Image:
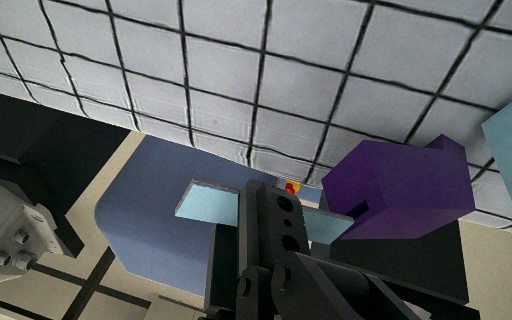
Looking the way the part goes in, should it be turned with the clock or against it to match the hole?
With it

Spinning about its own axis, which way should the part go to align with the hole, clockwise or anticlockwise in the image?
It should go clockwise.

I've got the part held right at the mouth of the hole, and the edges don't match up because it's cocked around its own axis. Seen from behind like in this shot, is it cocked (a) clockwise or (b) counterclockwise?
b

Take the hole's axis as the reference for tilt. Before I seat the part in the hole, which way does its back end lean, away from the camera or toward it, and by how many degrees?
Toward the camera, by 5 degrees.

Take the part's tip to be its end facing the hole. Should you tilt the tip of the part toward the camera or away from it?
toward

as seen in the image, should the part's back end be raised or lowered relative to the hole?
it should be lowered.

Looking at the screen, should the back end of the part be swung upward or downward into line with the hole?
downward

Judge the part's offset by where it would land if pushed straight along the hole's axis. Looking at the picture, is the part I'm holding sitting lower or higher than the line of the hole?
lower
